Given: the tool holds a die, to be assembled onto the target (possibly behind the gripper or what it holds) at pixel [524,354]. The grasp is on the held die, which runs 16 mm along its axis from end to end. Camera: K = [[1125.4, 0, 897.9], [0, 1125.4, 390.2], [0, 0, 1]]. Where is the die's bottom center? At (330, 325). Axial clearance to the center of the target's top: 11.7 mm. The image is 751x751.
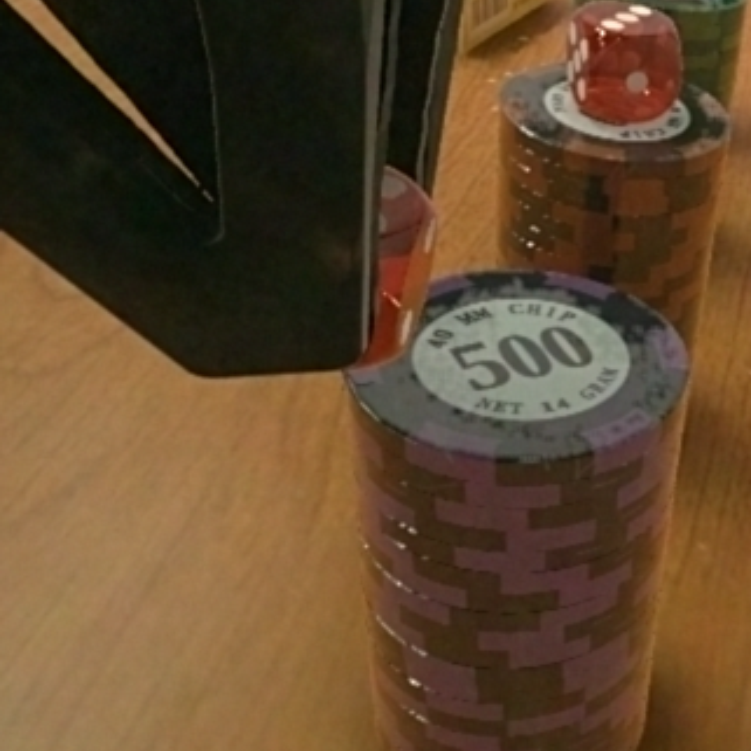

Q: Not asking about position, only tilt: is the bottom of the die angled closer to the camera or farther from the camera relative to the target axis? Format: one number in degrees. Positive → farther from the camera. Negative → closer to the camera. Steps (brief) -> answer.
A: Bottom at (330, 325)
10 mm back along its center line: (334, 244)
If it were straight, that would be at (322, 241)
The difference has a component of 2.1 px closer to the camera
At about 5.4 px/mm, that's 2.1 / 5.4 = 0.4 mm
Its rear end leans asin(0.4 / 10) = 2° that way, so its bottom points farther from the camera
=> 2
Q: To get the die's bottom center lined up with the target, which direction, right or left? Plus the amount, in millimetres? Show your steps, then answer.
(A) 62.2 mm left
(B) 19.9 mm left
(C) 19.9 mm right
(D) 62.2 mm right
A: Bottom at (330, 325), target at (524, 354)
Gap along the axis ≈ 11.7 mm
Pushed straight on, it lands at (338, 413)
Its miss has a component of 186.7 px left
Scale that way ≈ 9.37 px/mm
Offset = 186.7 / 9.37 = 19.9 mm
=> C
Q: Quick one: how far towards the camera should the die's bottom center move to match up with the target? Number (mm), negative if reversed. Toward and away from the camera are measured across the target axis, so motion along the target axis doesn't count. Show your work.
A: Bottom at (330, 325), target at (524, 354)
Gap along the axis ≈ 11.7 mm
Pushed straight on, it lands at (338, 413)
Its miss has a component of 55.4 px closer to the camera
Scale that way ≈ 5.32 px/mm
Offset = 55.4 / 5.32 = 10.4 mm
=> -10.4
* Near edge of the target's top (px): (537, 463)
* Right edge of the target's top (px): (687, 353)
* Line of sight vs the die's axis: 52°
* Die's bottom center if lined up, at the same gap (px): (526, 273)
